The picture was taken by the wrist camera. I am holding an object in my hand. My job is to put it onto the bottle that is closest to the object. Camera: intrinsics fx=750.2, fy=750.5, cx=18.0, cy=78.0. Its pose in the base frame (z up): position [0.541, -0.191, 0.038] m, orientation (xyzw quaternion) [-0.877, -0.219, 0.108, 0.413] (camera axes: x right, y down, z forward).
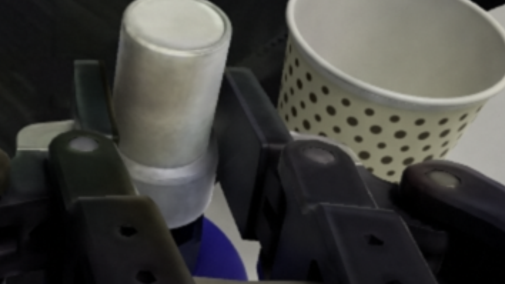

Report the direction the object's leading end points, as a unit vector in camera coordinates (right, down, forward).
[-0.01, 0.77, 0.64]

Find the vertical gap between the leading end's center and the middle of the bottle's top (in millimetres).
3.2

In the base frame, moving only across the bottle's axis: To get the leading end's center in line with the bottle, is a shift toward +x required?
Yes

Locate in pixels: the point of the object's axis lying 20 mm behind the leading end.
(160, 120)

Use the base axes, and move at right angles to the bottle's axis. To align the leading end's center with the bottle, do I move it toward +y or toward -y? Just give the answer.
-y

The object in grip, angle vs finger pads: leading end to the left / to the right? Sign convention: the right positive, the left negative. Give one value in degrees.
1

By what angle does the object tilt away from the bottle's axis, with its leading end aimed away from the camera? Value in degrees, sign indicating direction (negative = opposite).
0

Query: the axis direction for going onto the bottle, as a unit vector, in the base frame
[0.00, 0.00, -1.00]

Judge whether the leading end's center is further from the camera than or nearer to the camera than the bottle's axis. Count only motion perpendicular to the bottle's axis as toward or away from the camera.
Further

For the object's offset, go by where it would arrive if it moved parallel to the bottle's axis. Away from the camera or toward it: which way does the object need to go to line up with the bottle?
toward

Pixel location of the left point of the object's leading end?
(89, 171)

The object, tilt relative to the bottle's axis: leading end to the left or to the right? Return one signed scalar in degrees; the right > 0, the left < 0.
-1

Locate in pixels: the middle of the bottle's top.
(154, 216)

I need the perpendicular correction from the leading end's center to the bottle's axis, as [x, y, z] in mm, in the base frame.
[4.1, -6.5, 0.0]

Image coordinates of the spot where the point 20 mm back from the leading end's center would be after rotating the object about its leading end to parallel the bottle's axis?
(158, 120)

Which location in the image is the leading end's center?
(149, 182)
